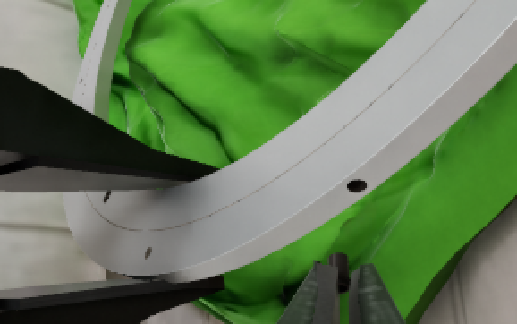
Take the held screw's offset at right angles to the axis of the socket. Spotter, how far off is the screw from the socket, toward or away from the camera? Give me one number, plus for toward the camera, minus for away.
-6 mm
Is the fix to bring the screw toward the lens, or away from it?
Toward the lens, 6 mm.
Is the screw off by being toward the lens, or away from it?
Away from the lens, 6 mm.
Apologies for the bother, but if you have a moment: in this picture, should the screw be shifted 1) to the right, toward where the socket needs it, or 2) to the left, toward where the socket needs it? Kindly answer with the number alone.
1
